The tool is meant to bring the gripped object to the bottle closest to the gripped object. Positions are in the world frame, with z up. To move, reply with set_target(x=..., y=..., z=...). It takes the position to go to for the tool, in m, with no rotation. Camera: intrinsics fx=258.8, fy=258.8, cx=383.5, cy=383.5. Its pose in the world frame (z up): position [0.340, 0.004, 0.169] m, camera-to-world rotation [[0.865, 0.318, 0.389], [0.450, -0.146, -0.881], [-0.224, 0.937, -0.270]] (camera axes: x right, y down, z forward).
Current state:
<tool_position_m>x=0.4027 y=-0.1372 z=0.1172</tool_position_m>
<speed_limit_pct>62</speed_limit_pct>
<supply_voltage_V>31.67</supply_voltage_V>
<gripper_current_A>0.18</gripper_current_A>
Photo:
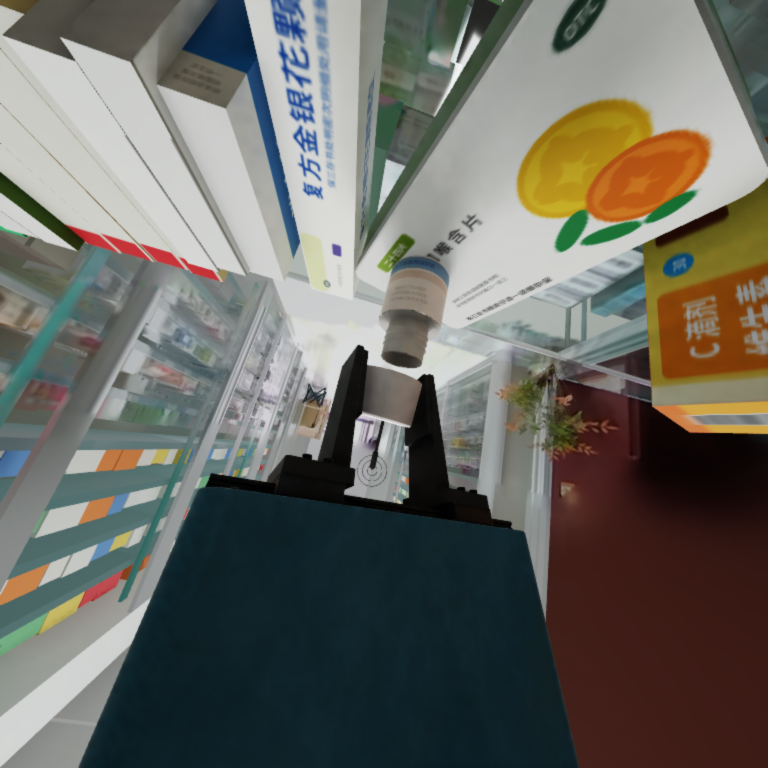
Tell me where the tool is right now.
x=0.4027 y=-0.1372 z=0.1172

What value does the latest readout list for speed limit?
62%
